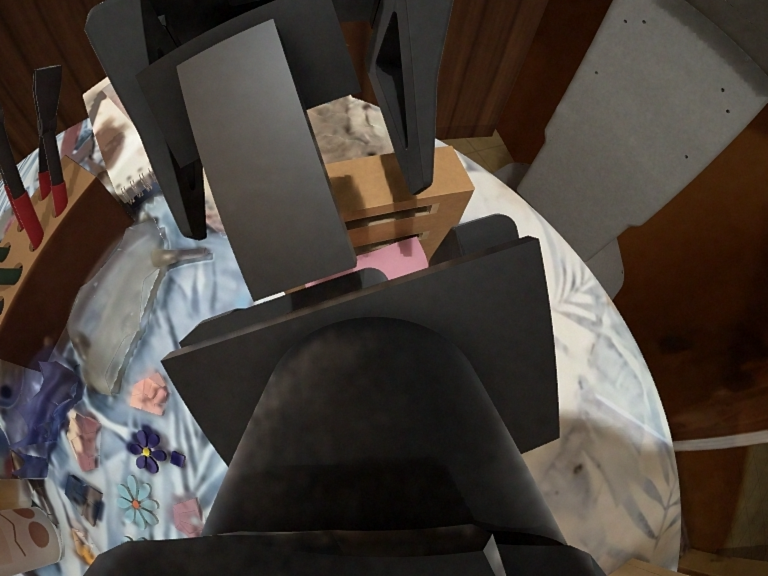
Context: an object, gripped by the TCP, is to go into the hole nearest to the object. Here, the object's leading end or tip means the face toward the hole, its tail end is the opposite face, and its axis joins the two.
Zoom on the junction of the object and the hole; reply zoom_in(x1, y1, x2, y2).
zoom_in(270, 170, 490, 390)
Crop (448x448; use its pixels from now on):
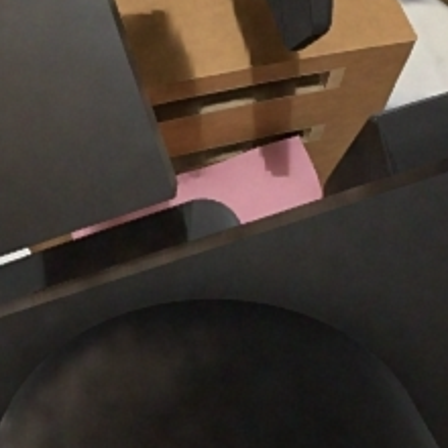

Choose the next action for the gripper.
Turn the object 14 degrees clockwise, as seen from its tail end. Then slide it straight in.

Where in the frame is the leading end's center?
(181, 175)

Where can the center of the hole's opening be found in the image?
(183, 161)

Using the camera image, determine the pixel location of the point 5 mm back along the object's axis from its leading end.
(186, 190)

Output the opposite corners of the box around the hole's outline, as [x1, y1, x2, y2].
[49, 127, 312, 199]

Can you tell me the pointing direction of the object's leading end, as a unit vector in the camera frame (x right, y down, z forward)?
[-0.27, -0.90, 0.34]

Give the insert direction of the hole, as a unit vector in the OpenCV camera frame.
[-0.28, -0.90, 0.34]

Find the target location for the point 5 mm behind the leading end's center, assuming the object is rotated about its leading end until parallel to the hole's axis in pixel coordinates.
(186, 190)

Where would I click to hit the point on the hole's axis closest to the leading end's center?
(186, 170)

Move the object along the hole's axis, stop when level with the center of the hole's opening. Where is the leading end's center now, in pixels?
(179, 166)
